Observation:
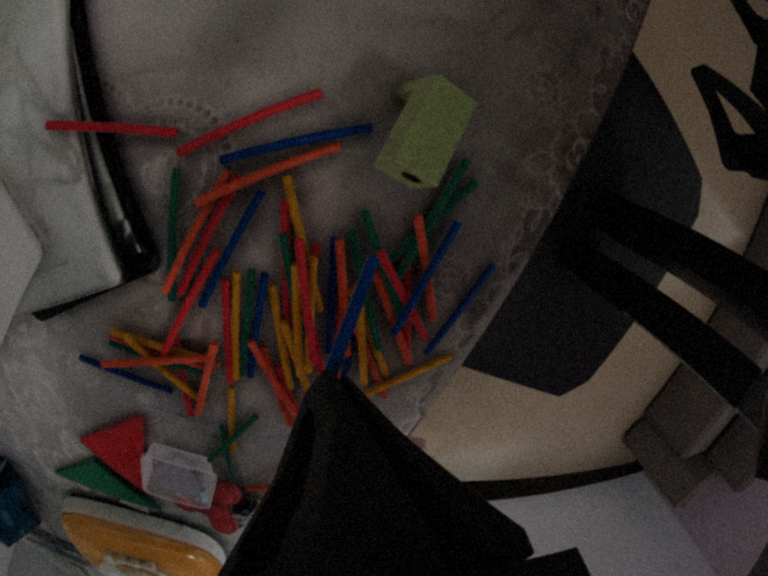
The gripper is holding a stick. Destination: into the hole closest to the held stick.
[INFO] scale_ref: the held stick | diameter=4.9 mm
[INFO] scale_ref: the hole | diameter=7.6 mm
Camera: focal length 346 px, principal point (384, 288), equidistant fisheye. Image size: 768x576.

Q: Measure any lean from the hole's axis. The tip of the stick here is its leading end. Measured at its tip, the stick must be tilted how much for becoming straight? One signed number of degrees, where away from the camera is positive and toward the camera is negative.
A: -22°
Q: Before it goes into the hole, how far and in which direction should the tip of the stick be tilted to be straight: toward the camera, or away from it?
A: 22° toward the camera
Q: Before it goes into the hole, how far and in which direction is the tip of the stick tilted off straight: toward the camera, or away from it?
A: 22° away from the camera
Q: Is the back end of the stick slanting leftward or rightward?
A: It slants rightward.
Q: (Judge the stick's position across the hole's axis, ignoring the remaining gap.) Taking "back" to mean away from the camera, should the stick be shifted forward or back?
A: forward
